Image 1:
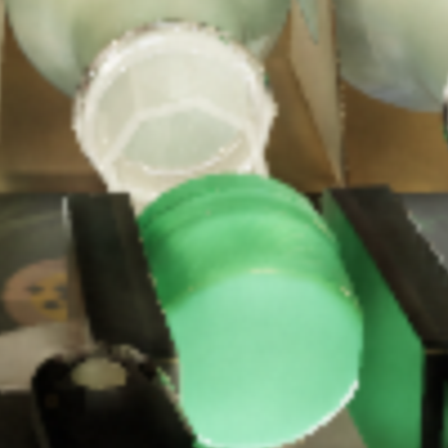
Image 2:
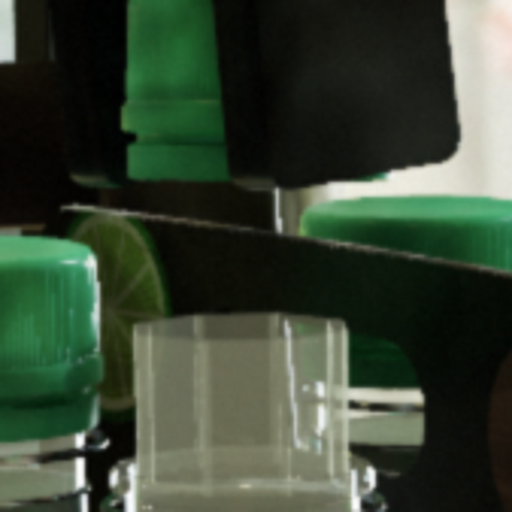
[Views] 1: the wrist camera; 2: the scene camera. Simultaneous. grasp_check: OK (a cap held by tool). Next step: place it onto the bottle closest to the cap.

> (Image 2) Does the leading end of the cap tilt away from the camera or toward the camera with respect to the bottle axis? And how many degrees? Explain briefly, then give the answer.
If it were straight, the cap would be seen about 84° from end-on
It's seen about 89° from end-on
Its back end leans 89 - 84 = 5° away from the camera, so its leading end points toward the camera
So: Toward, 5 deg
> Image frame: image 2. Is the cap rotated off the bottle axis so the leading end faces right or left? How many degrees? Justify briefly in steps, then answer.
Leading end at (260, 179)
10 mm back along its center line: (261, 74)
If it were straight, that would be at (258, 74)
The difference has a component of 2.5 px right
At about 10.61 px/mm, that's 2.5 / 10.61 = 0.2 mm
Its back end leans asin(0.2 / 10) = 1° that way, so its leading end points left
So: Left, 1 deg
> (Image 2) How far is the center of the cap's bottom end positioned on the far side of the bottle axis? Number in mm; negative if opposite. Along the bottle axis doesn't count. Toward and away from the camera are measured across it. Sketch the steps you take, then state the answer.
Image 2: leading end at (260, 179), bottle at (239, 327)
Image 1: leading end at (222, 262), bottle at (185, 173)
Let g be the gap along the axis, d the offset away from image 2's camera, and s the offset to the right in image 2
s ≈ 2.2 mm
In image 2 it looks 13.9 mm out along the axis: 0.99 g + 0.13 d = 13.9
In image 1 it looks 2.3 mm across the axis (right is positive): 0.72 d - 0.7 s = 2.3
Solving: g = 13.3 mm, d = 5.3 mm
So: 5.3
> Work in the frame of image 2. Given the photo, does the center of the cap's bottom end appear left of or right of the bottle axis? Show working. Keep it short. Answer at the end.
Leading end at (260, 179), bottle at (239, 327)
Gap along the axis ≈ 13.3 mm
Pushed straight on, it lands at (262, 319)
Its miss has a component of 23.0 px right
Scale that way ≈ 10.63 px/mm
Offset = 23.0 / 10.63 = 2.2 mm
So: Right
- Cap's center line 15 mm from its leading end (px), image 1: (247, 344)
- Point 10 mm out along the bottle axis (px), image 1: (193, 213)
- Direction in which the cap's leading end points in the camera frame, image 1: [-0.05, -0.41, 0.91]
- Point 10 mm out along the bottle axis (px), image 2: (238, 221)
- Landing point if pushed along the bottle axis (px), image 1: (210, 206)
